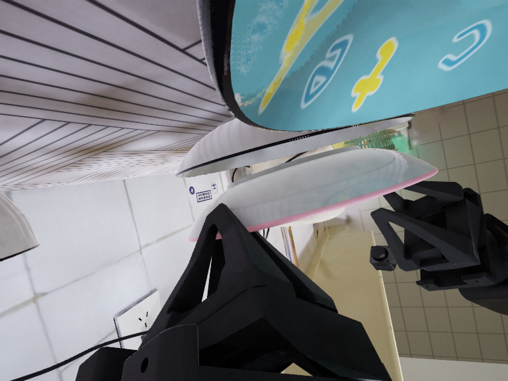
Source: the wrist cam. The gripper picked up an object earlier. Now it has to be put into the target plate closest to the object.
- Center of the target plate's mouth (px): (287, 151)
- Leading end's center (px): (290, 168)
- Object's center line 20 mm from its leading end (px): (296, 191)
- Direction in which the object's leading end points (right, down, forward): [-0.28, -0.96, 0.04]
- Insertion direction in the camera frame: [-0.23, -0.97, -0.07]
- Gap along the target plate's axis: 15.4 mm
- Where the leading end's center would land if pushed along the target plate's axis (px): (286, 151)
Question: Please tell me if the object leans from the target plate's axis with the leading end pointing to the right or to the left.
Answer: Left
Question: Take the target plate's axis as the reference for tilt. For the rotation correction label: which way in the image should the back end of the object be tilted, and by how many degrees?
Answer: Left, 4°
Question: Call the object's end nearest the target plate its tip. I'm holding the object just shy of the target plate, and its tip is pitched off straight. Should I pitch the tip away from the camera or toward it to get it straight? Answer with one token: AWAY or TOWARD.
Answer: TOWARD
